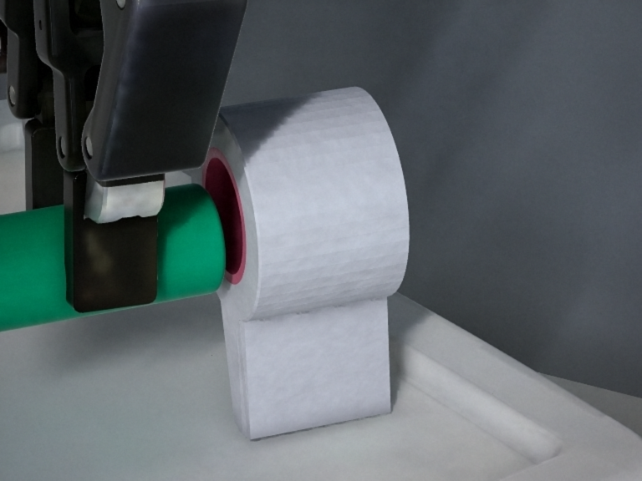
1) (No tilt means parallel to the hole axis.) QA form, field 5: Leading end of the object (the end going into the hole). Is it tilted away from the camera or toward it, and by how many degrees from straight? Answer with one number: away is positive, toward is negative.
4°

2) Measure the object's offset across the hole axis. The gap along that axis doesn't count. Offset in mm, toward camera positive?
-4.2 mm

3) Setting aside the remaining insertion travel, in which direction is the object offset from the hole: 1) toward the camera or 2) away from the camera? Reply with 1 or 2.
2

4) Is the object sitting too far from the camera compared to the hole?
Yes

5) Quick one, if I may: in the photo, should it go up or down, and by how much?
Up, 4.7 mm

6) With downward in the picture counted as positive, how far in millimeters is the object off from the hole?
+4.7 mm
